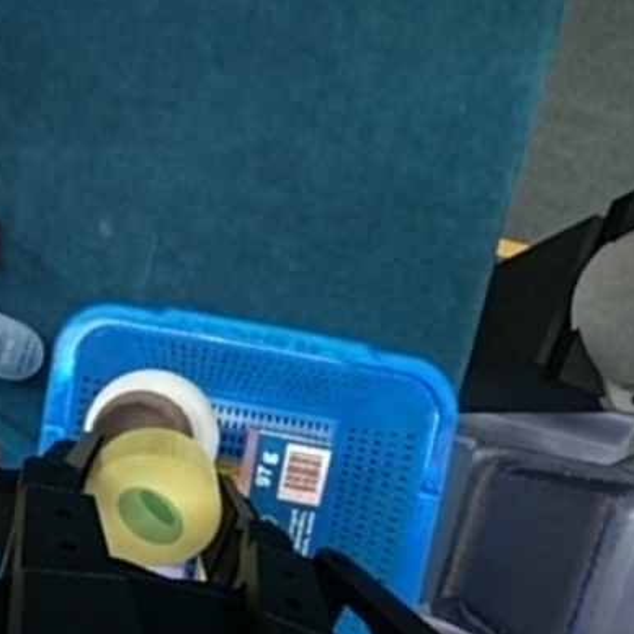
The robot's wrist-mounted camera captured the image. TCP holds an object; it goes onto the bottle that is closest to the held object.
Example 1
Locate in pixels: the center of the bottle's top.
[135, 445]
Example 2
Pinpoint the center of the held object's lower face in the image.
[154, 482]
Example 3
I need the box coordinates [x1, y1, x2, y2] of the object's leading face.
[91, 426, 216, 530]
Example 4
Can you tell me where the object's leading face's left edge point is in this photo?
[92, 483]
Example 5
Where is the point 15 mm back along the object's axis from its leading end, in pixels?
[151, 510]
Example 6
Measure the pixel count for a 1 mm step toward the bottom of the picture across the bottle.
2.8
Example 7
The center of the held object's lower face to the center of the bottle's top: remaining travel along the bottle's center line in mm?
Can't tell exactly from nearly end-on: probably 6 to 21 mm. A look from the side would settle it.
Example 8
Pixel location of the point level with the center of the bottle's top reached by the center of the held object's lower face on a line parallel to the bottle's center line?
[159, 474]
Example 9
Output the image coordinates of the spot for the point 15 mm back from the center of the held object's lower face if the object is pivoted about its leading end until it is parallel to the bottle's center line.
[148, 491]
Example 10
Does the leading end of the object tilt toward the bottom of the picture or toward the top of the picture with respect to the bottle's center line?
Up
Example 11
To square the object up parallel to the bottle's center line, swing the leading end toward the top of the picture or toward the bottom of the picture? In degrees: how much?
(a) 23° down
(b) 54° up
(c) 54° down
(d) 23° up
a
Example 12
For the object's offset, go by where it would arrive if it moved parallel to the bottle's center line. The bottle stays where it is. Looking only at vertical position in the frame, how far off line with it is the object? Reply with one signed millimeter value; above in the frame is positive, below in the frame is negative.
-10.7 mm
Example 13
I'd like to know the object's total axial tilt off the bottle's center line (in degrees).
23°
